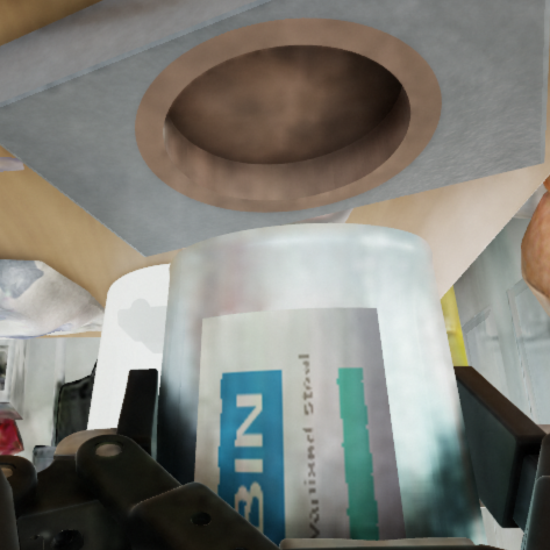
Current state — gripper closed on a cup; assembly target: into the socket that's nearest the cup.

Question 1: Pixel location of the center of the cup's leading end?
(296, 262)
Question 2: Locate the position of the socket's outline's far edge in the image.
(288, 200)
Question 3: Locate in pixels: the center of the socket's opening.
(284, 136)
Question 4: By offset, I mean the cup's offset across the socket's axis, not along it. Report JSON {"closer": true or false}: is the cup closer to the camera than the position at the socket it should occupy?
{"closer": true}
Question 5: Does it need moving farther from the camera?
Yes.
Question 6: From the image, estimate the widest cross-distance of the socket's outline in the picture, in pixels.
248
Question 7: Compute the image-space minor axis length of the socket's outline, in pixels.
153
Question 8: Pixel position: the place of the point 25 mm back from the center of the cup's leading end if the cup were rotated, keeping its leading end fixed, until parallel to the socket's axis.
(303, 356)
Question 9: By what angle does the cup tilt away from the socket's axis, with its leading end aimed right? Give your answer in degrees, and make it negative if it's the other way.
1
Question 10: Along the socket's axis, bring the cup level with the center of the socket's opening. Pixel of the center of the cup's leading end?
(287, 134)
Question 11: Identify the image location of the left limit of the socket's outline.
(165, 150)
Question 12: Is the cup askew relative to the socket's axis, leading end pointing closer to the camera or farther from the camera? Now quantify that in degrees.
11° closer
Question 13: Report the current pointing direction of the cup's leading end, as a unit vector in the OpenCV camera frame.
[-0.02, -0.98, 0.18]
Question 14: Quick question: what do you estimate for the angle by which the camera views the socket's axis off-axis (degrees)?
53
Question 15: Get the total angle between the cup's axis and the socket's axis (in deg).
11
